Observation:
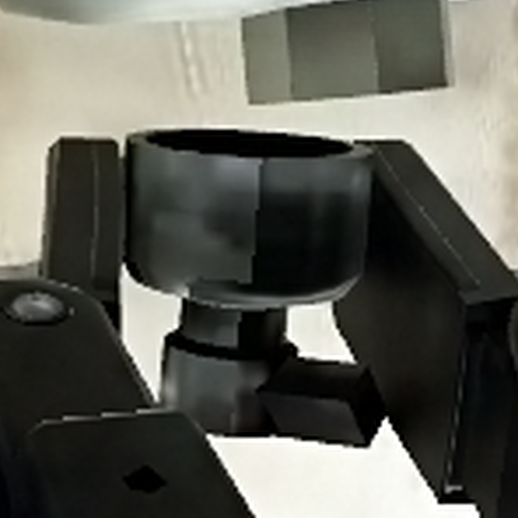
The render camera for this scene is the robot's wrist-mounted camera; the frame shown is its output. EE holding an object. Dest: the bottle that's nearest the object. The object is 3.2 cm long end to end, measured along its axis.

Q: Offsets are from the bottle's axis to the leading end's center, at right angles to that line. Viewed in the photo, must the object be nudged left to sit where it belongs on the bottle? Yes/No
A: No
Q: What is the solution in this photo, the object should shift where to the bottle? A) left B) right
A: B
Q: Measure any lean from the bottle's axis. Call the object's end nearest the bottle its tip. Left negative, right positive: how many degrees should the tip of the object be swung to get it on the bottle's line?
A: -10°
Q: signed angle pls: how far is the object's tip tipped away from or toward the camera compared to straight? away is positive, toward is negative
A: -6°
